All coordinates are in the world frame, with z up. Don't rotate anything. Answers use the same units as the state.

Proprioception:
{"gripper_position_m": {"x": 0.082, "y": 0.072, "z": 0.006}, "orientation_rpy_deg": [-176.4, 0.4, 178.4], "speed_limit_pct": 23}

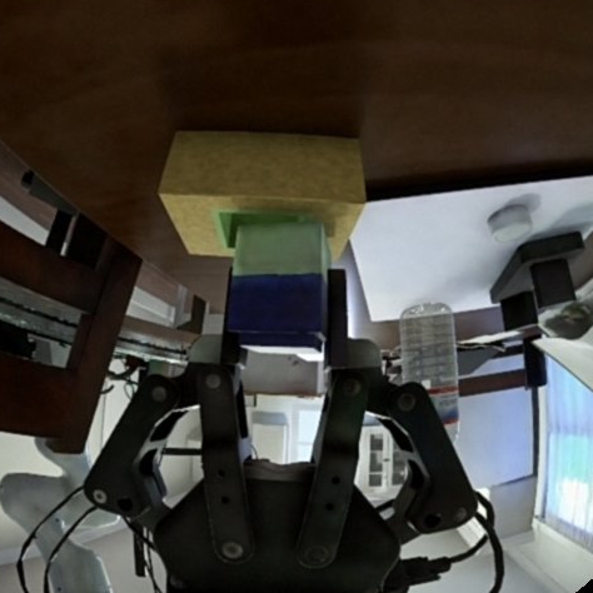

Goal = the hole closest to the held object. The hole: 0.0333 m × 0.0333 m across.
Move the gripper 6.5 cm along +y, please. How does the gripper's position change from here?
{"x": 0.000, "y": 0.065, "z": 0.000}

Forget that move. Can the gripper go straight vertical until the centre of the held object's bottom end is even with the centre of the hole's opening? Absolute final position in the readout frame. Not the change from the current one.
{"x": 0.082, "y": 0.072, "z": 0.001}

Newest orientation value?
[-176.4, 0.4, 178.4]
